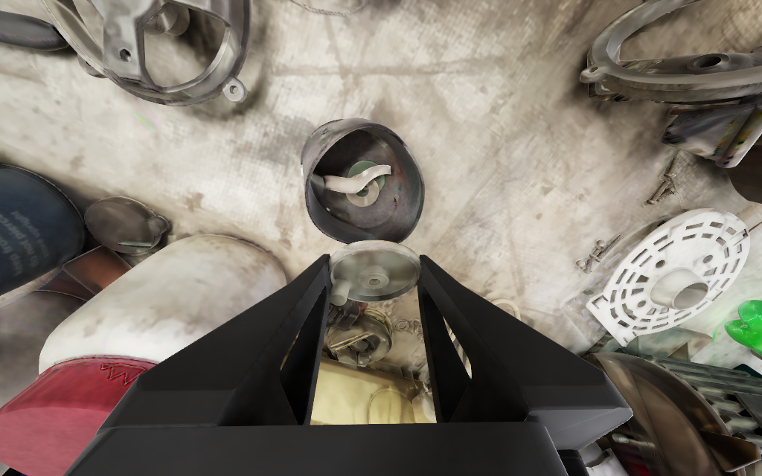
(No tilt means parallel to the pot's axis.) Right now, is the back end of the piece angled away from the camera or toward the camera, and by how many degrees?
Away from the camera, 18 degrees
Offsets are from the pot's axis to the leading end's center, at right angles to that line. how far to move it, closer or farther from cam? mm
closer, 23.8 mm
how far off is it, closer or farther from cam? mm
farther, 23.8 mm
